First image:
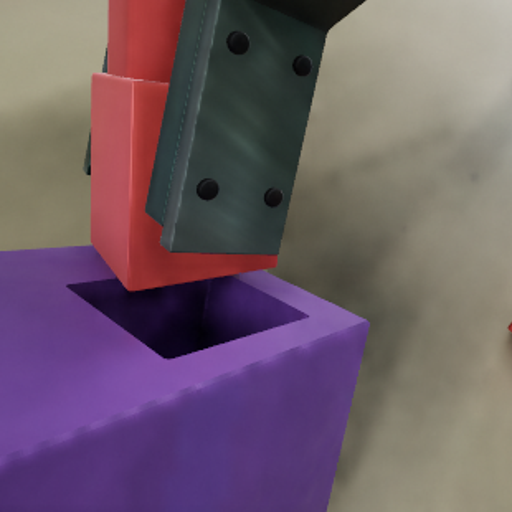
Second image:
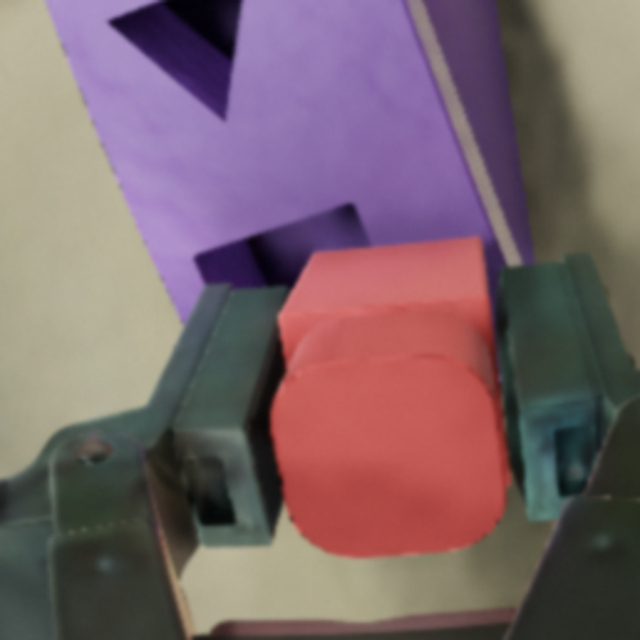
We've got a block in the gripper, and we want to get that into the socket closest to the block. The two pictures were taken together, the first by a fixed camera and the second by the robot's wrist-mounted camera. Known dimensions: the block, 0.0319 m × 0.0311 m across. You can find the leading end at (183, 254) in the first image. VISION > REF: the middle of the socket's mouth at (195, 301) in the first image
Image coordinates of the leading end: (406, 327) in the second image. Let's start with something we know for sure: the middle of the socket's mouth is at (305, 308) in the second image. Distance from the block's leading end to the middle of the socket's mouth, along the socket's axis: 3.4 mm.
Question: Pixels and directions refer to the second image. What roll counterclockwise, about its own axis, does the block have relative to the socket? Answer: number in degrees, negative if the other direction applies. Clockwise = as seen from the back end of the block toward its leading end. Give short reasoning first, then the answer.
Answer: Across its leading end, its midline runs from (323, 334) to (491, 318)
Matched to the socket, that would run from (328, 353) to (486, 299)
So it's rolled about 14° clockwise
=> -14

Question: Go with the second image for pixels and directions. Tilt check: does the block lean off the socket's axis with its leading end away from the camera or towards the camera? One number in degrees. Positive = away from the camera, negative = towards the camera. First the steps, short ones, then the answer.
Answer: If it were straight, the block would be seen about 25° from end-on
It's seen about 18° from end-on
Its back end leans 25 - 18 = 7° towards the camera, so its leading end points away from the camera
=> 7
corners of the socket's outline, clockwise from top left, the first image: (63, 285), (212, 265), (311, 316), (166, 360)
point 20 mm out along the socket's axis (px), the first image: (212, 204)
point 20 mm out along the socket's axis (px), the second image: (291, 355)
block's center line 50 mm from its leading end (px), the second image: (392, 436)
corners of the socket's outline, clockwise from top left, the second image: (191, 255), (353, 201), (419, 357), (263, 405)
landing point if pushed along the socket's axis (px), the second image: (407, 319)
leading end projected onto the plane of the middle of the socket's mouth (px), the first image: (180, 268)

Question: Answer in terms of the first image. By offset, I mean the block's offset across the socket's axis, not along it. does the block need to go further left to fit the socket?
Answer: no

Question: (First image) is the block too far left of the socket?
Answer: yes
